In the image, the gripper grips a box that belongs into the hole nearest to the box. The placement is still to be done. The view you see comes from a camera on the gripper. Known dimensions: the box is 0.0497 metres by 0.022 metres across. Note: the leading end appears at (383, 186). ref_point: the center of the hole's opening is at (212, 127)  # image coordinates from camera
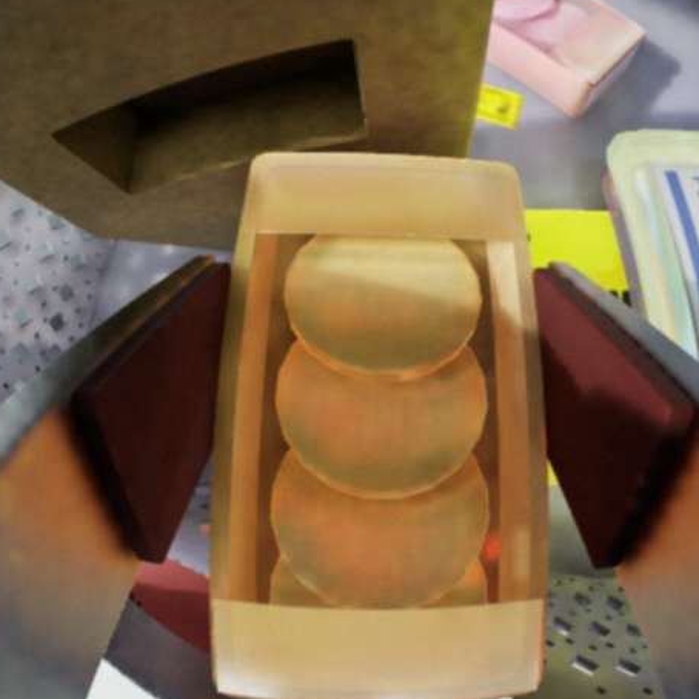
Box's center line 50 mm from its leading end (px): (380, 444)
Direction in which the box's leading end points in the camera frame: [0.01, -0.95, 0.32]
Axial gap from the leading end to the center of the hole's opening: 0.007 m
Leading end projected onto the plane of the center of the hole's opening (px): (378, 157)
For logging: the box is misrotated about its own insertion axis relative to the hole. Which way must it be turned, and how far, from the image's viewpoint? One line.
counterclockwise 8 degrees
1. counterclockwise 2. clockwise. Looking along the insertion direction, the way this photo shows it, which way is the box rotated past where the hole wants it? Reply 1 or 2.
2
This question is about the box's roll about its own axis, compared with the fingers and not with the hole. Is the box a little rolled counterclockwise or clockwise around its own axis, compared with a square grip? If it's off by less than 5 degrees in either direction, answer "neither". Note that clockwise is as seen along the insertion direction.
neither
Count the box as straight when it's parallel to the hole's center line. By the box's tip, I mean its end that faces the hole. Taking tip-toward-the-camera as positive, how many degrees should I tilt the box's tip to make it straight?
6 degrees
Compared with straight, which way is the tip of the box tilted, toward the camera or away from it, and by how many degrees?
Away from the camera, 6°
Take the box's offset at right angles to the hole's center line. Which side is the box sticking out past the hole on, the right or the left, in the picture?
right
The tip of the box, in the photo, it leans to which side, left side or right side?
right
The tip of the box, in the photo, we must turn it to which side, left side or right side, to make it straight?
left
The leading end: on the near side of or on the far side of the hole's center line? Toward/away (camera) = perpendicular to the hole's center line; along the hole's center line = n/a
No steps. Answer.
Far side
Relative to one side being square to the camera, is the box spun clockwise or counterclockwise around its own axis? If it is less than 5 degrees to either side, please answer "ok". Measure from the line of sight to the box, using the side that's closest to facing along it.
ok
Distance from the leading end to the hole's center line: 0.035 m
